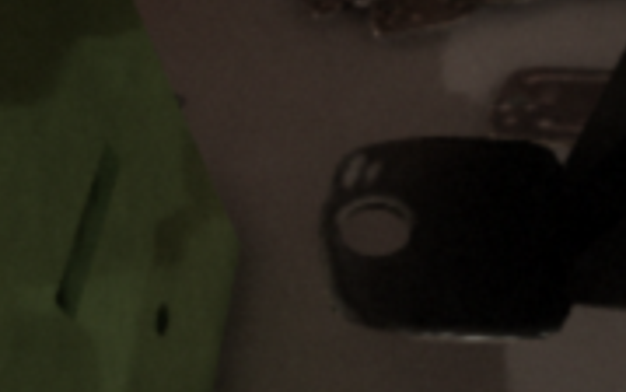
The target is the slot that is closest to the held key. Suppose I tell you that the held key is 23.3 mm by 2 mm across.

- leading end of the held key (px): (317, 229)

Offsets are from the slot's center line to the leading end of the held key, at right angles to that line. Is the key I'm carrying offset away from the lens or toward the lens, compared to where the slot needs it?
It's offset away from the lens.

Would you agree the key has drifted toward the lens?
No
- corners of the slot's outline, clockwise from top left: (106, 138), (121, 163), (73, 321), (53, 302)

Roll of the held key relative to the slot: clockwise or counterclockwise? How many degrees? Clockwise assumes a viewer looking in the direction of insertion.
counterclockwise, 9 degrees

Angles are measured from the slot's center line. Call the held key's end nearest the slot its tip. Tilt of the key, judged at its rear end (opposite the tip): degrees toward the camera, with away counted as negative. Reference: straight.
-5°
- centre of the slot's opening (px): (90, 226)
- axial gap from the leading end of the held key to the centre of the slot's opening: 28 mm
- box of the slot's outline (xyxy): [53, 138, 121, 321]
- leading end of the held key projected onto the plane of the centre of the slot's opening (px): (101, 226)
